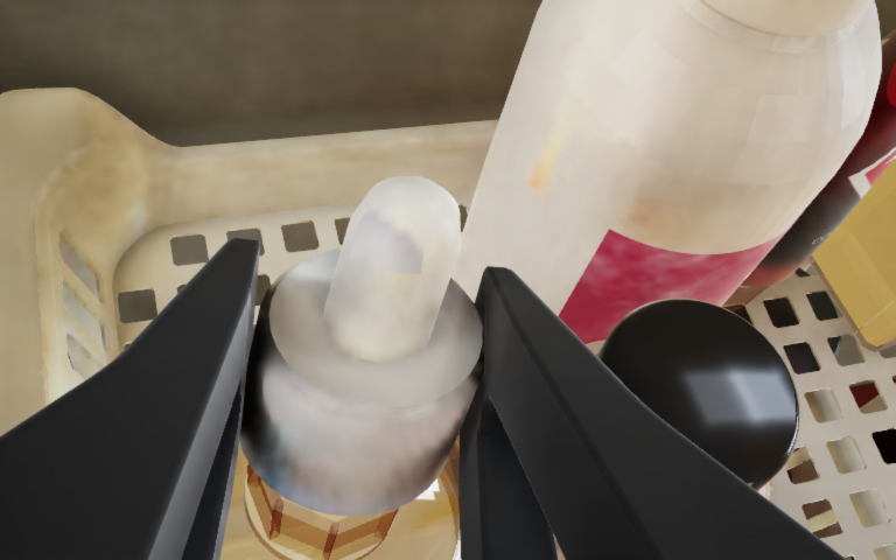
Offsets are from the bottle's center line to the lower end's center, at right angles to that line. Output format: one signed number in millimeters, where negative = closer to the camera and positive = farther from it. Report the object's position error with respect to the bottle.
1.5
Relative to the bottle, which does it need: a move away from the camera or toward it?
toward
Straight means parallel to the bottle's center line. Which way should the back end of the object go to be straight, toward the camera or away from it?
Toward the camera, by 14.7°.
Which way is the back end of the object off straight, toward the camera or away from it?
Away from the camera, by 14.7°.
